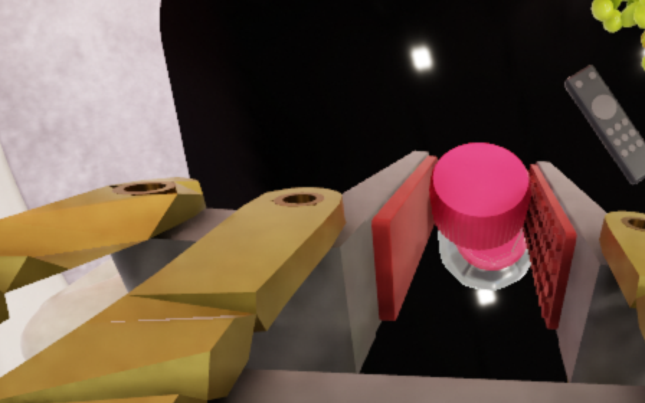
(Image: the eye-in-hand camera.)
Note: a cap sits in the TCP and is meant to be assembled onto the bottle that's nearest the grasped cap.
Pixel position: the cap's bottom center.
[479, 209]
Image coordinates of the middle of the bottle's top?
[493, 228]
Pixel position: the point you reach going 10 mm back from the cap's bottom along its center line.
[480, 190]
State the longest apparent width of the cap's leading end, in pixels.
93 px
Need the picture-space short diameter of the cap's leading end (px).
76 px
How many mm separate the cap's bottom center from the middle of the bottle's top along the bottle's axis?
Unclear when looking along the axis: roughly 11 to 25 mm. A side view would help.
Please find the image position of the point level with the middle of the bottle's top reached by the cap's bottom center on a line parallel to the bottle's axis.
[479, 214]
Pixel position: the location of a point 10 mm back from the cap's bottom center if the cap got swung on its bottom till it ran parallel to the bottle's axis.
[479, 204]
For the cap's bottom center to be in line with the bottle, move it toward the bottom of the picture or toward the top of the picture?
down
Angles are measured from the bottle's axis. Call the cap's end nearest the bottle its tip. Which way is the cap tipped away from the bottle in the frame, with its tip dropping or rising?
dropping
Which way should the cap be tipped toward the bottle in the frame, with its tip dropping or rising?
rising
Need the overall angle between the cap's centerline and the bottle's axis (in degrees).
27°
